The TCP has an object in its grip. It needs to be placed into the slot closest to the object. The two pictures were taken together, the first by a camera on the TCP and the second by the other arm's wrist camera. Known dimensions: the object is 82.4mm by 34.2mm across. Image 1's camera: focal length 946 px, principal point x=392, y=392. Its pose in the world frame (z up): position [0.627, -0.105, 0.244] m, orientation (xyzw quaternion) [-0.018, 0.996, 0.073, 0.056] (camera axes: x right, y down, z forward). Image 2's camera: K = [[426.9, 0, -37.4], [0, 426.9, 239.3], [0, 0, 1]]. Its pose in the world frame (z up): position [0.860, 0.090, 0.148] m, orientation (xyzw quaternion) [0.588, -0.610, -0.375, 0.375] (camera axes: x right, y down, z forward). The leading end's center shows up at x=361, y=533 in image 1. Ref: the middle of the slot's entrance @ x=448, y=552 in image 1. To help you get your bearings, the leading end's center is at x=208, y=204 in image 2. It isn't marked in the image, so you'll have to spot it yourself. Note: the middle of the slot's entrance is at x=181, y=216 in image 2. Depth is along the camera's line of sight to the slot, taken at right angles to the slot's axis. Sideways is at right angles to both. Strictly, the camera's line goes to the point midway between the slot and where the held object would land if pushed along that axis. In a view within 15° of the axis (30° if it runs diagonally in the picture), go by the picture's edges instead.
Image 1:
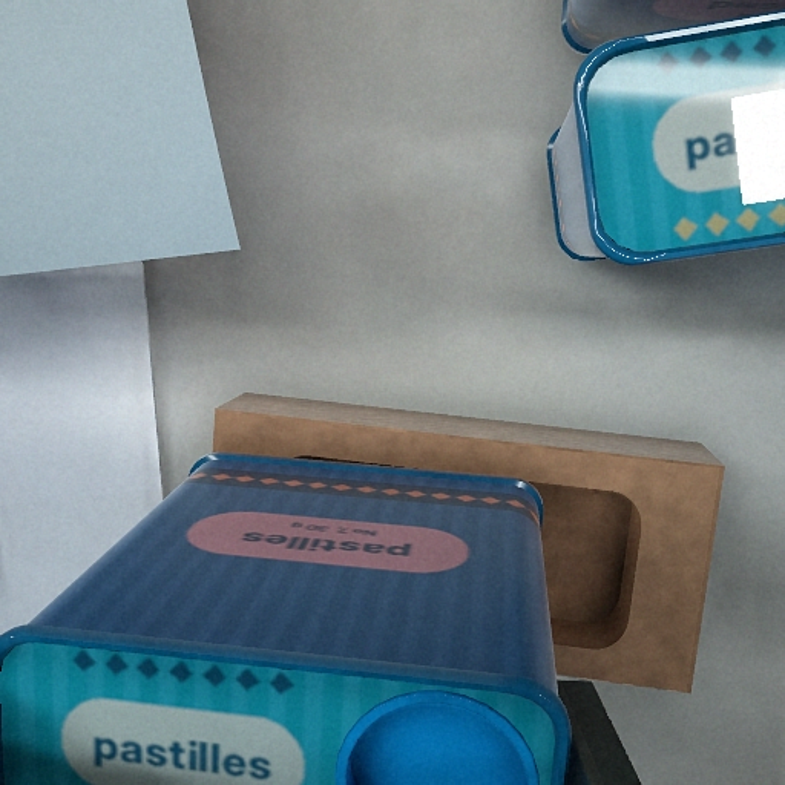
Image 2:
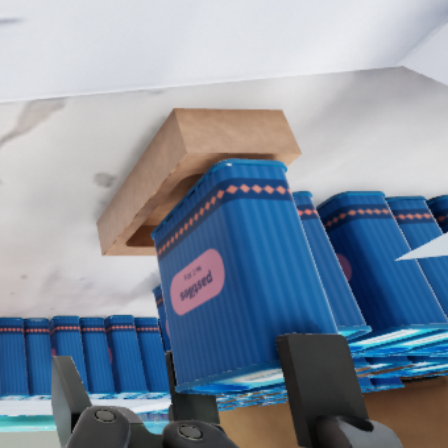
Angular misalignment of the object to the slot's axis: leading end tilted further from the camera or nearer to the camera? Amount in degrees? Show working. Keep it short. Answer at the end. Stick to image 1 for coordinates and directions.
If it were straight, the object would be seen about 19° from end-on
It's seen about 22° from end-on
Its back end leans 22 - 19 = 3° further from the camera, so its leading end points nearer to the camera
Answer: 3 deg nearer
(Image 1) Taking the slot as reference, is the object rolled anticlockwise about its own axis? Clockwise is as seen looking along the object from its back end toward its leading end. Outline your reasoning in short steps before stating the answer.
Across its leading end, its midline runs from x=190, y=517 to x=539, y=549
Matched to the slot, that would run from x=190, y=512 to x=538, y=555
So it's rolled about 2° anticlockwise
Answer: yes
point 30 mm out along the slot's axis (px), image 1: x=440, y=597
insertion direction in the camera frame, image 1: [0.11, -0.14, 0.98]
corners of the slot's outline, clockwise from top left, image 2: x=187, y=173, x=262, y=173, x=177, y=247, x=121, y=247
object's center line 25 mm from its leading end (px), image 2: x=218, y=246
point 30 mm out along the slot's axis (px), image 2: x=194, y=262
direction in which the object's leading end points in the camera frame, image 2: [0.05, -0.90, 0.43]
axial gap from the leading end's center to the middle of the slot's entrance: 4.5 mm
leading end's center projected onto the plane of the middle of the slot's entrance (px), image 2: x=206, y=197
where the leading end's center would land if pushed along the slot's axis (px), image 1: x=364, y=528
